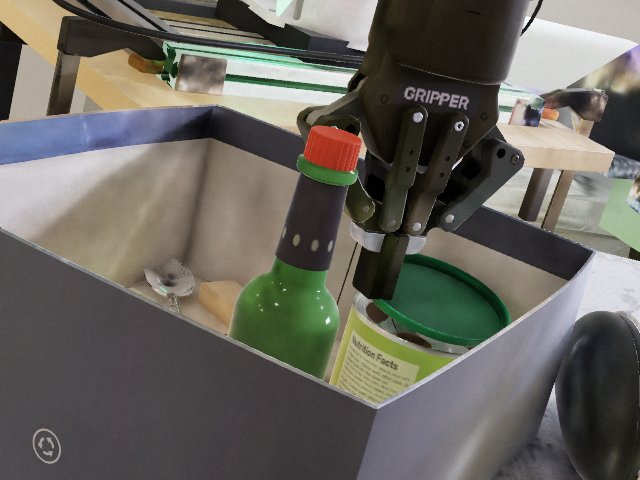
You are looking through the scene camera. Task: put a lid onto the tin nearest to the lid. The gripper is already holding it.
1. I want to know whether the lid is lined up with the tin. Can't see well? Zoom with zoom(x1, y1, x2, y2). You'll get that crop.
zoom(330, 160, 580, 410)
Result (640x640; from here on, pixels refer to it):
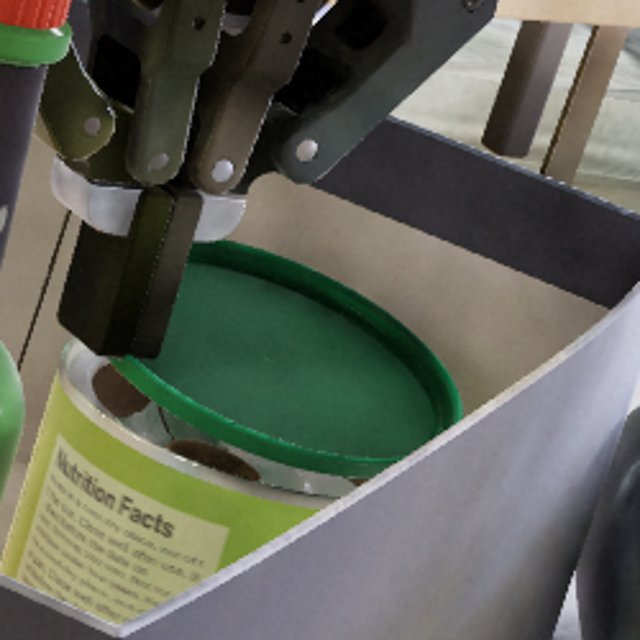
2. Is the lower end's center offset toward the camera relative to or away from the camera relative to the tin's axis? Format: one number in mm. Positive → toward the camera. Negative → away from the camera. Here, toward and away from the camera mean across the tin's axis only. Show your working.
Lower end at [264, 363], tin at [252, 407]
Gap along the axis ≈ 10.0 mm
Pushed straight on, it lands at [251, 405]
Its miss has a component of 1.8 px away from the camera
Scale that way ≈ 1.57 px/mm
Offset = 1.8 / 1.57 = 1.1 mm
So: -1.1
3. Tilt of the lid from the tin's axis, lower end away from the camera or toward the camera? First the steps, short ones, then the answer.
Lower end at [264, 363]
10 mm back along its center line: [281, 325]
If it were straight, that would be at [277, 322]
The difference has a component of 1.8 px toward the camera
At about 1.46 px/mm, that's 1.8 / 1.46 = 1.2 mm
Its upper end leans asin(1.2 / 10) = 7° that way, so its lower end points away from the camera
So: Away
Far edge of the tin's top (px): [271, 346]
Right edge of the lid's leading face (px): [446, 440]
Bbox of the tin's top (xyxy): [61, 323, 444, 500]
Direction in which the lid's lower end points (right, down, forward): [-0.32, 0.84, 0.43]
